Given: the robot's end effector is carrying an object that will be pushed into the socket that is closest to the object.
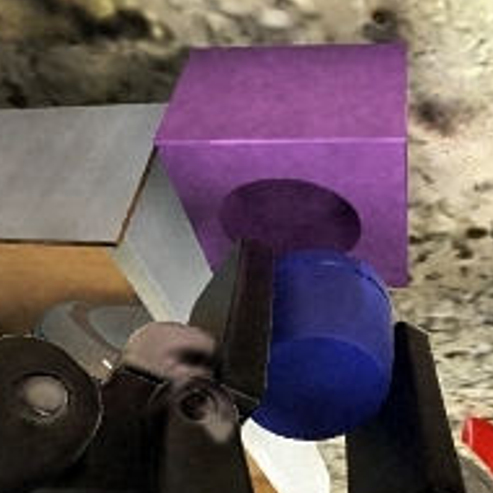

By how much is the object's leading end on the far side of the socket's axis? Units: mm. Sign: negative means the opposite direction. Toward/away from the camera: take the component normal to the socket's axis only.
1

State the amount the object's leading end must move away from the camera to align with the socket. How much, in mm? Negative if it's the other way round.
-1

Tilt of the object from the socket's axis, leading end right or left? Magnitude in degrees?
3° left

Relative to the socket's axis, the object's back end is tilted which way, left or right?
Right

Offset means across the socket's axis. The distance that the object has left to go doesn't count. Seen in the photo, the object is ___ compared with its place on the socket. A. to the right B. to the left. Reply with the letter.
A

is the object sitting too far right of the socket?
yes

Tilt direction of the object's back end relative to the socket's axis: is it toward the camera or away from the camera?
Toward

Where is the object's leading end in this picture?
[314, 308]

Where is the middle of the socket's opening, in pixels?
[290, 225]

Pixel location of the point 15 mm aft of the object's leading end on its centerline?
[313, 363]

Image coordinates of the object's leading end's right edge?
[389, 315]

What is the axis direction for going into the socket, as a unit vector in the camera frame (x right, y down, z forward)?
[0.06, -0.72, 0.70]

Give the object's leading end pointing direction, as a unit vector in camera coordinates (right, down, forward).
[-0.06, -0.43, 0.90]

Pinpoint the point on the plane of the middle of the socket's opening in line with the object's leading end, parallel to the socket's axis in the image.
[323, 232]

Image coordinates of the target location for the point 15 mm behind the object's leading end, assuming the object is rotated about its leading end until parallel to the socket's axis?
[305, 380]
